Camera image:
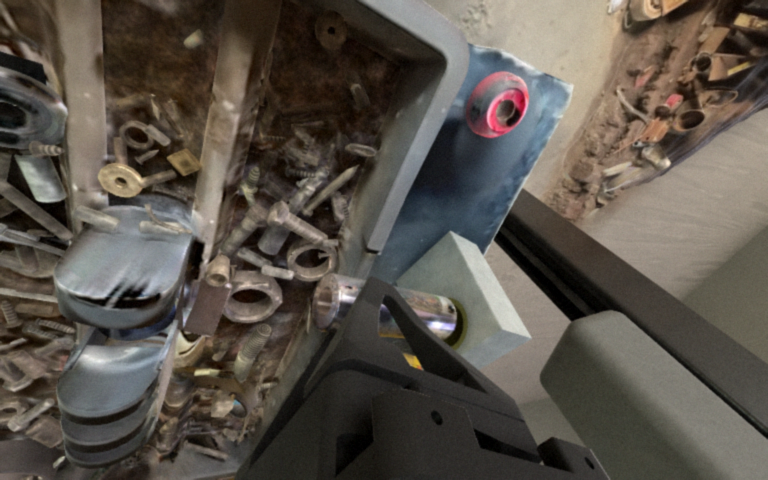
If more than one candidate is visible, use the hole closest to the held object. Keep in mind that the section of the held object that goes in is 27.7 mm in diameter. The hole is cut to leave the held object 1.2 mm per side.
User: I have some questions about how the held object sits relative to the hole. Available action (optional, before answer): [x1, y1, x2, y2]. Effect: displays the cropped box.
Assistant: [270, 160, 550, 440]
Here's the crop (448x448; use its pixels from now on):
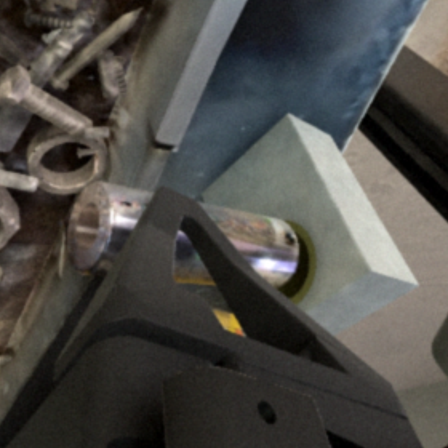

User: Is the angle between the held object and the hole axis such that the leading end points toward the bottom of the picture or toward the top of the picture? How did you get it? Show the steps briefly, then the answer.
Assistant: Leading end at [272, 253]
50 mm back along its center line: [172, 240]
If it were straight, that would be at [173, 225]
The difference has a component of 14.9 px toward the bottom of the picture
At about 3.05 px/mm, that's 14.9 / 3.05 = 4.9 mm
Its rear end leans asin(4.9 / 50) = 6° that way, so its leading end points toward the top of the picture
Final answer: Up

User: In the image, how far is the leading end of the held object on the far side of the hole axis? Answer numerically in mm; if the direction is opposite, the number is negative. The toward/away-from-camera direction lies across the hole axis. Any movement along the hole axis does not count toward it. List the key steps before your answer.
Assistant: Leading end at [272, 253], hole at [279, 264]
Gap along the axis ≈ 9.9 mm
Pushed straight in, it lands at [289, 257]
Its miss has a component of 8.3 px to the near side
Scale that way ≈ 1.92 px/mm
Offset = 8.3 / 1.92 = 4.3 mm
Final answer: -4.3

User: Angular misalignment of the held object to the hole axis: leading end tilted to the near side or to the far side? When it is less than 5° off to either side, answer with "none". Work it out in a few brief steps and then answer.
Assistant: If it were straight, the held object would be seen about 42° from end-on
It's seen about 41° from end-on
Its rear end leans 42 - 41 = 1° to the near side, so its leading end points to the far side
Final answer: none
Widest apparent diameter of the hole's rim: 75 px
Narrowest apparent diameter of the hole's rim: 56 px
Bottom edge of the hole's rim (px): [271, 301]
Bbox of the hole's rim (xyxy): [252, 228, 309, 302]
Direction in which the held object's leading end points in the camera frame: [0.78, 0.24, 0.58]
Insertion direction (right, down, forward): [0.77, 0.33, 0.55]
